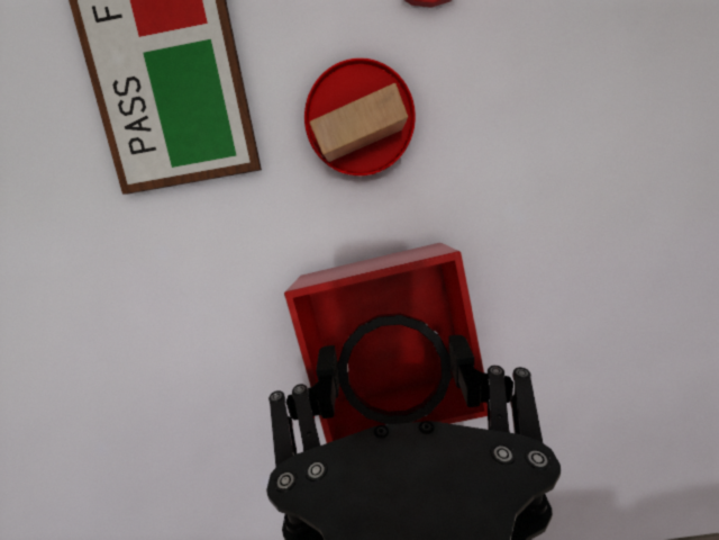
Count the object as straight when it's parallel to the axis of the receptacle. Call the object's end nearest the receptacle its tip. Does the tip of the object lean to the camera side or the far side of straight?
It leans to the far side, by 5°.

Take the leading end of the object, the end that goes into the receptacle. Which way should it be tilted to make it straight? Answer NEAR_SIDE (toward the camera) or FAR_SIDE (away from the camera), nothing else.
NEAR_SIDE

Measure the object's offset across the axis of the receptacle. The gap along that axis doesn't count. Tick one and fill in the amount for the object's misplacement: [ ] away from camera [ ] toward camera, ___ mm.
Away from camera, 4.4 mm

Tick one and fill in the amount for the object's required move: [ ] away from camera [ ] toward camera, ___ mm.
Toward camera, 4.4 mm

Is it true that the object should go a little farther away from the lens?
No
